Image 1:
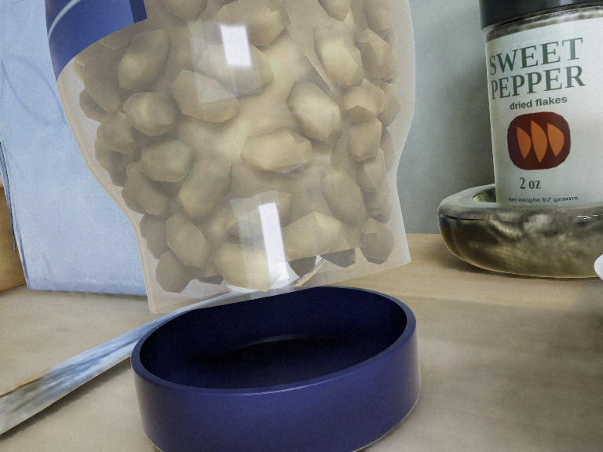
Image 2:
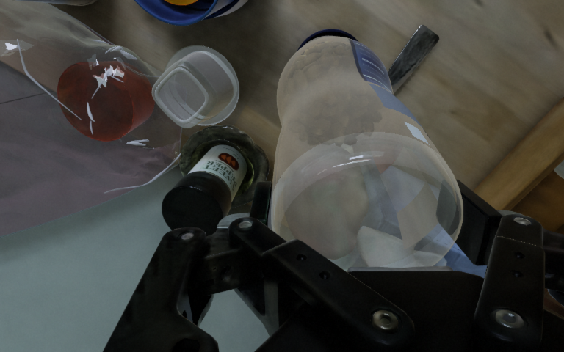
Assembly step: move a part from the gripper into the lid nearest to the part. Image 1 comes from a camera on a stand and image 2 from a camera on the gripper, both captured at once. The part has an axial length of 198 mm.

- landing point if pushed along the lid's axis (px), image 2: (326, 70)
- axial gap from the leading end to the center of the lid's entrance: 8.9 mm
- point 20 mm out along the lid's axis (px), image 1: (263, 244)
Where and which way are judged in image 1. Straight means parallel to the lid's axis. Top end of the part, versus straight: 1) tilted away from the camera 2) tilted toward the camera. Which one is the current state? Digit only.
1
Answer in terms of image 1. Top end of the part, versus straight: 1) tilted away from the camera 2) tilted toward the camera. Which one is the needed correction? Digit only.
2
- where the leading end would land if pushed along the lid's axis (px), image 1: (287, 323)
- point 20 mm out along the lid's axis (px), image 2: (329, 71)
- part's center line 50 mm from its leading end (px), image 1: (243, 84)
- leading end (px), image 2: (326, 71)
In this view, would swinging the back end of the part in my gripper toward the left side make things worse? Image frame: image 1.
Yes
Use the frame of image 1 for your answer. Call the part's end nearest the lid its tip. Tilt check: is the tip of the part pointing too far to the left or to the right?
right
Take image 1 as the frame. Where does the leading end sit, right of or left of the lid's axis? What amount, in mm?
right, 3.1 mm
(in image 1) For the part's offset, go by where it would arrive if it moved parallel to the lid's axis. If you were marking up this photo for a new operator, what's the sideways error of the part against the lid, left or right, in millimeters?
Right, 3.1 mm
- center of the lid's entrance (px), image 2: (329, 68)
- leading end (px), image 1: (282, 287)
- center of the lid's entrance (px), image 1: (274, 326)
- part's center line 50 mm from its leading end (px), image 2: (331, 95)
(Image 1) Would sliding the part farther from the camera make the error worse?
Yes
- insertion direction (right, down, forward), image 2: [0.12, -0.40, 0.91]
